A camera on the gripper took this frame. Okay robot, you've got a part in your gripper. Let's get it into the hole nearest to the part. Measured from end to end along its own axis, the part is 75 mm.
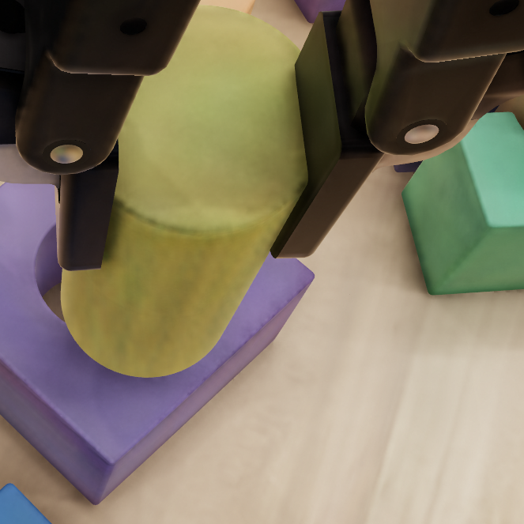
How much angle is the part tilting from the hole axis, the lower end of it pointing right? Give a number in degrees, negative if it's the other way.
0
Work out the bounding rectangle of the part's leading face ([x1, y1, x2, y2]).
[61, 219, 230, 378]
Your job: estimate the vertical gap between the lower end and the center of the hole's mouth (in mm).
23.4 mm
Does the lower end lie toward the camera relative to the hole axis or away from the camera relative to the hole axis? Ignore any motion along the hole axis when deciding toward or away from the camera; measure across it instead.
Toward
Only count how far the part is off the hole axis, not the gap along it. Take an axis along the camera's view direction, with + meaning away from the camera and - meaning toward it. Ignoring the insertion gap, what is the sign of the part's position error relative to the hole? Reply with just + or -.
-
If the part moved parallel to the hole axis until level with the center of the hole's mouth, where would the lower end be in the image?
x=131, y=342
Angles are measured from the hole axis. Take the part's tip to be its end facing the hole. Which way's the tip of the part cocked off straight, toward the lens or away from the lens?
Away
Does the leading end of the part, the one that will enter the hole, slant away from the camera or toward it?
away
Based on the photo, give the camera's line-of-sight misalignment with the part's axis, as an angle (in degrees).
22°
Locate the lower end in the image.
x=145, y=296
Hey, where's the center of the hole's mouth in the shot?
x=110, y=268
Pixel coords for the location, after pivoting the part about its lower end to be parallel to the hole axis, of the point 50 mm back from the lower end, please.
x=187, y=160
